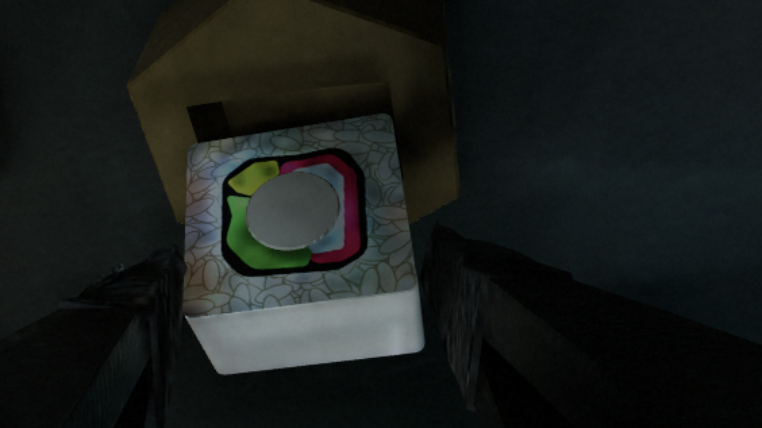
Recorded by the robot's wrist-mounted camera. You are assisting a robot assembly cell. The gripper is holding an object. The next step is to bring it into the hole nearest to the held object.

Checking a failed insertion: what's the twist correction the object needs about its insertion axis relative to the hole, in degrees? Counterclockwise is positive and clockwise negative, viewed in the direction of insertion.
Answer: 2°
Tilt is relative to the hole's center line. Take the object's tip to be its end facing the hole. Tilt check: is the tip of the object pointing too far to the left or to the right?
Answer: left
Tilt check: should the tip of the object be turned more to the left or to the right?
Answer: right
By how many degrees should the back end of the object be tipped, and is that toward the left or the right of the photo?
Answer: 10°, toward the left.
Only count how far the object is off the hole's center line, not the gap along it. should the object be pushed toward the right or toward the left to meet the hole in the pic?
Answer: toward the left
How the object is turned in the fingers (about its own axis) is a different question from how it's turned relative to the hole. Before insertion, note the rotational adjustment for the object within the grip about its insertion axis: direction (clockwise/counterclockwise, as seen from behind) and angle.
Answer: Clockwise, 11°
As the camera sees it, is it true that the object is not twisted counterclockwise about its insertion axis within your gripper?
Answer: No
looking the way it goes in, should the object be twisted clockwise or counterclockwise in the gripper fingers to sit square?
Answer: clockwise
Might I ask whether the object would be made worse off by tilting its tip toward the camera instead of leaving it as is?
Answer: Yes
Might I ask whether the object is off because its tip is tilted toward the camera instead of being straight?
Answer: Yes
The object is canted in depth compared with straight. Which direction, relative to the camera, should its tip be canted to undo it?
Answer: Away from the camera
